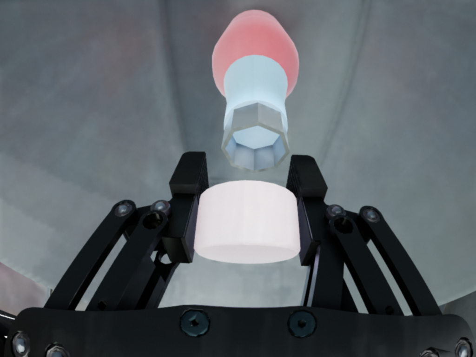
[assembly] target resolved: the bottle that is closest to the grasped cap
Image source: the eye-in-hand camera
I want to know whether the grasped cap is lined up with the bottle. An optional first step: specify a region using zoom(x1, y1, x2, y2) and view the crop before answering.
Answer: zoom(120, 110, 350, 340)
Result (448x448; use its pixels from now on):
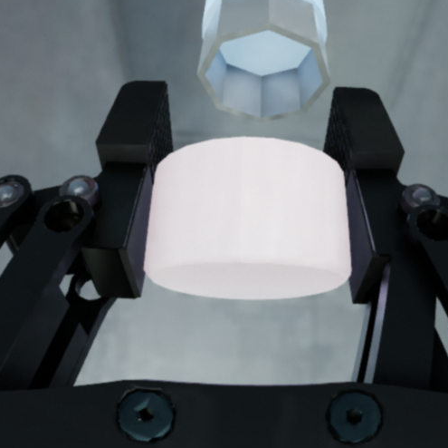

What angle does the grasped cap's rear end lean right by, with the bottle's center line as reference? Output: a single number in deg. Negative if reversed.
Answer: 1

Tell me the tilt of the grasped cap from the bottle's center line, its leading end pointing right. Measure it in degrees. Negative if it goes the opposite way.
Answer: -1

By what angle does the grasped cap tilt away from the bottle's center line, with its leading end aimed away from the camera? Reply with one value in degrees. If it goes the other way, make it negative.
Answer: -9

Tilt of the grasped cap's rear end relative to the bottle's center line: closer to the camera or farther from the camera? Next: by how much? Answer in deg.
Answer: farther, 9 deg

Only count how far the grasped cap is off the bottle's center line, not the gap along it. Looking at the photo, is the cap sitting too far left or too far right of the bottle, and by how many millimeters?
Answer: Too far left, 2.1 mm

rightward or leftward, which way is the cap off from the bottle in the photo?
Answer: leftward

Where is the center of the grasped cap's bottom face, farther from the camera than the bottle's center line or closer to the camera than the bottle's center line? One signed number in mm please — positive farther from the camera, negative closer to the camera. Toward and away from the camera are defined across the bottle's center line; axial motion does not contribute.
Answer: 3.9

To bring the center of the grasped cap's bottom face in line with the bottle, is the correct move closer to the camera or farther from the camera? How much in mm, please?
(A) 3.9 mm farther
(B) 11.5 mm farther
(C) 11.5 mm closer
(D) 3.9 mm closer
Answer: D

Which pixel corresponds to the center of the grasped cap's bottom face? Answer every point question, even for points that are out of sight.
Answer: [249, 185]

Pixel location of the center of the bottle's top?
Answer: [264, 78]

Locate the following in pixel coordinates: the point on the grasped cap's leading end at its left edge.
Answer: [156, 183]

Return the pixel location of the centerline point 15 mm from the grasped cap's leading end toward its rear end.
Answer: [247, 278]

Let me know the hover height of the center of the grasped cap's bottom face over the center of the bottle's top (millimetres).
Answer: 20.8 mm

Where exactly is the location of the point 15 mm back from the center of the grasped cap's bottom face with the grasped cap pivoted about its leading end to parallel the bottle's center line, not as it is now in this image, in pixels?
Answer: [245, 273]

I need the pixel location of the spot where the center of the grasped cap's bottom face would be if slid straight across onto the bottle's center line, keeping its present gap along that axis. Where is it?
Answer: [263, 171]

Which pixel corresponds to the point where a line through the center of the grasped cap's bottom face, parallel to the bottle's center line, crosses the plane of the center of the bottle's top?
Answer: [253, 92]
